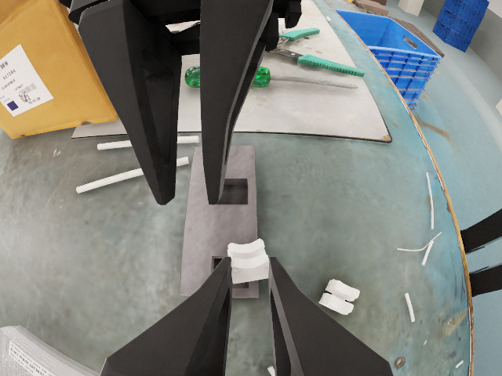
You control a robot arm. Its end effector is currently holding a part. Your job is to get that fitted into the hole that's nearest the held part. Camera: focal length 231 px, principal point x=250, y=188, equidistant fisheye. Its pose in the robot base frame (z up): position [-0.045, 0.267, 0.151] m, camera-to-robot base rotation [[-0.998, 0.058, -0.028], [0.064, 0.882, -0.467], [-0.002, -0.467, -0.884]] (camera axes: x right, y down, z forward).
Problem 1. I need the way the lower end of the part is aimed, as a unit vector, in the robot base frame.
[0.01, 0.46, -0.89]
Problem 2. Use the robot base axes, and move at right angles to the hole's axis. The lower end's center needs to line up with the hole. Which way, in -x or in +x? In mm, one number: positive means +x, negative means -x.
+11
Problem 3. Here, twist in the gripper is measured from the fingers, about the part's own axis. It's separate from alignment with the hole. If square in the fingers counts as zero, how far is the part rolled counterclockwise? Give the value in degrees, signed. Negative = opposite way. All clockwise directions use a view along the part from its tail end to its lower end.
+11.2
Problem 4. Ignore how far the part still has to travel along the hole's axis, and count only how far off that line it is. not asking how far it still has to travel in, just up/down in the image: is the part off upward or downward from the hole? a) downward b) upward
b
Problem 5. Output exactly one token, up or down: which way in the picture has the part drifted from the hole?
up
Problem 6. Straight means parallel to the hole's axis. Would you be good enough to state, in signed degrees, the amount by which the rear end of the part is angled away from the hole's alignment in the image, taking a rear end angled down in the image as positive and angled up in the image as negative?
-27.2°
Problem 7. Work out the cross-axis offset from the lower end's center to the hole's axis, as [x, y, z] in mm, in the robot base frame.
[10.7, 0.5, 0.0]
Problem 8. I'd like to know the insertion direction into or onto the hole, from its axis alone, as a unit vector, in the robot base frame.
[0.00, 0.00, -1.00]
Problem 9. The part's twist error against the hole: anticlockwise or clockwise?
The twist error is anticlockwise.
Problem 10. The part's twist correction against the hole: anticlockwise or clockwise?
The twist correction is clockwise.
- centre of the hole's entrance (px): x=229, y=271
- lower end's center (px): x=248, y=268
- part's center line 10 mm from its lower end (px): x=248, y=257
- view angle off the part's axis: 35.1 degrees
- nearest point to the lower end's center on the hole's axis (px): x=228, y=270
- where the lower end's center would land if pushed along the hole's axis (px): x=248, y=270
